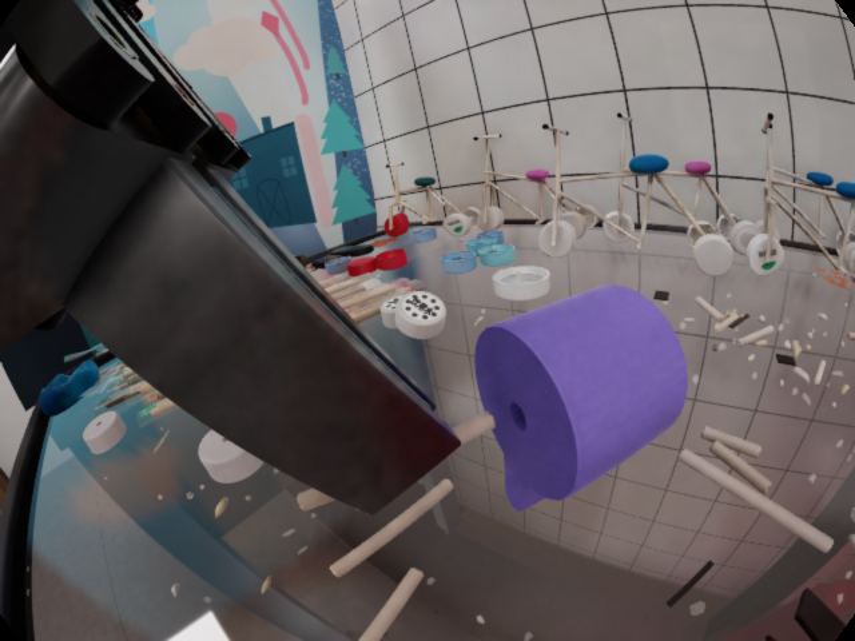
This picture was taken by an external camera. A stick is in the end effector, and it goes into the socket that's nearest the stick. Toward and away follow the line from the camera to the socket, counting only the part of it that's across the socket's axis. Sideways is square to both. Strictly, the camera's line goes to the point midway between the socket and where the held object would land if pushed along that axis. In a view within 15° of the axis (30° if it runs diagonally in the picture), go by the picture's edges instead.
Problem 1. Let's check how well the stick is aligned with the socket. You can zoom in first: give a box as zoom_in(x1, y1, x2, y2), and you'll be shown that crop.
zoom_in(420, 360, 560, 500)
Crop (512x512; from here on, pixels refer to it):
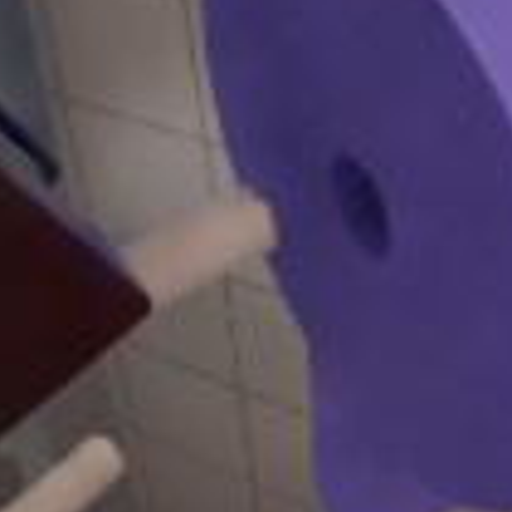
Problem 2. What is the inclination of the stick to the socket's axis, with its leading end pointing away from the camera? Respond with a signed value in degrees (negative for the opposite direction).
-3.9
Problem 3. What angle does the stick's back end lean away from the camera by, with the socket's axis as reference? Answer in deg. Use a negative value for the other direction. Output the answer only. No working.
3.9
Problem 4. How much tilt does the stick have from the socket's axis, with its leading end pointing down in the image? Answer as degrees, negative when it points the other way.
-3.9
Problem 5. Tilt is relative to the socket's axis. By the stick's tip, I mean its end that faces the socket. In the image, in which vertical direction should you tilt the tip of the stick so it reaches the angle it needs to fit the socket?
Down
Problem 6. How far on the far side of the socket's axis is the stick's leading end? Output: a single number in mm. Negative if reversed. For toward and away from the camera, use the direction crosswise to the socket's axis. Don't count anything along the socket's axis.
1.9
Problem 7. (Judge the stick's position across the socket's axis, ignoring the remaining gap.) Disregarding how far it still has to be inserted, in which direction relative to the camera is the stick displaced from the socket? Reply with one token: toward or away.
away
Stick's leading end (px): (265, 215)
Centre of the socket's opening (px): (359, 206)
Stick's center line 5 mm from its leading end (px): (192, 252)
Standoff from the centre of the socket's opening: 5.1 mm
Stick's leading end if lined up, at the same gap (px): (286, 239)
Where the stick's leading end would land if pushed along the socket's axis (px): (336, 183)
